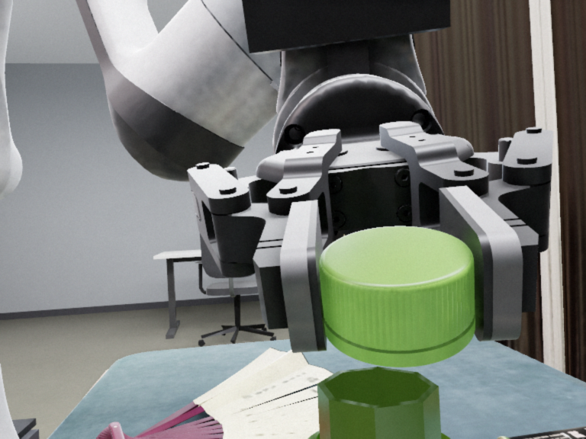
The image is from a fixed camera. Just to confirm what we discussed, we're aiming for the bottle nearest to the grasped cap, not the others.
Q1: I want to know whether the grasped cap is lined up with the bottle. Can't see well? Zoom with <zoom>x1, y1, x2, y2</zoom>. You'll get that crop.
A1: <zoom>240, 119, 560, 439</zoom>
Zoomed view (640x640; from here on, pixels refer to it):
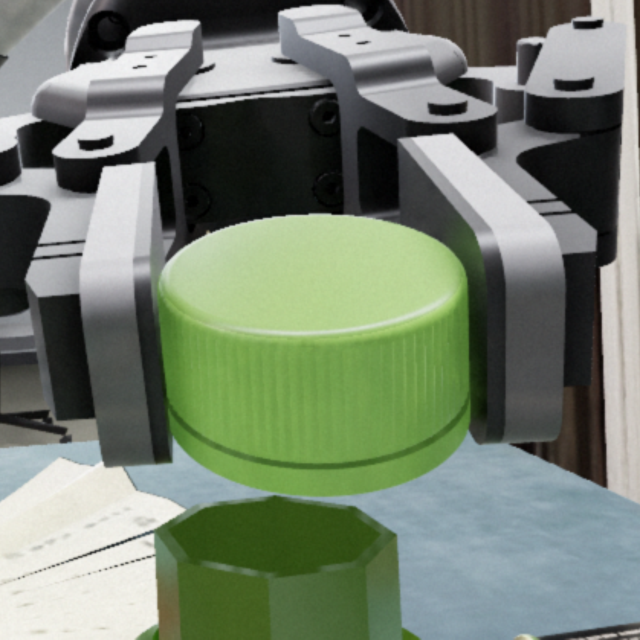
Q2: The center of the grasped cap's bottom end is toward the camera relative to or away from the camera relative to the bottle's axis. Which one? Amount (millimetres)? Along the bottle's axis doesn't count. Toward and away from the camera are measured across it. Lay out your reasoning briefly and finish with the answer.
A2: Lower end at (313, 405), bottle at (271, 531)
Gap along the axis ≈ 13.3 mm
Pushed straight on, it lands at (319, 533)
Its miss has a component of 1.5 px toward the camera
Scale that way ≈ 3.34 px/mm
Offset = 1.5 / 3.34 = 0.4 mm
=> toward, 0.4 mm
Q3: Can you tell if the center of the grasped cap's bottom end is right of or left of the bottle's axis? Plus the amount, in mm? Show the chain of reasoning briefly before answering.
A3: Lower end at (313, 405), bottle at (271, 531)
Gap along the axis ≈ 13.3 mm
Pushed straight on, it lands at (319, 533)
Its miss has a component of 48.1 px right
Scale that way ≈ 9.83 px/mm
Offset = 48.1 / 9.83 = 4.9 mm
=> right, 4.9 mm
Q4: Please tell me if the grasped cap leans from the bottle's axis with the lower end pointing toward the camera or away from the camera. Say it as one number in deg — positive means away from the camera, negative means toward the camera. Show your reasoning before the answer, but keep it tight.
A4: If it were straight, the grasped cap would be seen about 78° from end-on
It's seen about 58° from end-on
Its top leans 78 - 58 = 20° toward the camera, so its lower end points away from the camera
=> 20
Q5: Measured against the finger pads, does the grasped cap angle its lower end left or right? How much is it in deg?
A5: 0°
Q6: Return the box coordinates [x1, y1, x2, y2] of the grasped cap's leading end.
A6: [168, 335, 469, 498]
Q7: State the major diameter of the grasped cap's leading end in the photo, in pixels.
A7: 302 px
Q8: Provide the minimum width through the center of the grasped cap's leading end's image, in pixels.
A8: 163 px
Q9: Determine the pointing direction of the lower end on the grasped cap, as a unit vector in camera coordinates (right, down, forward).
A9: [0.12, 0.94, 0.33]
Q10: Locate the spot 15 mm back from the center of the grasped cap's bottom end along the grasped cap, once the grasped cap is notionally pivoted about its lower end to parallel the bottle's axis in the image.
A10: (305, 259)
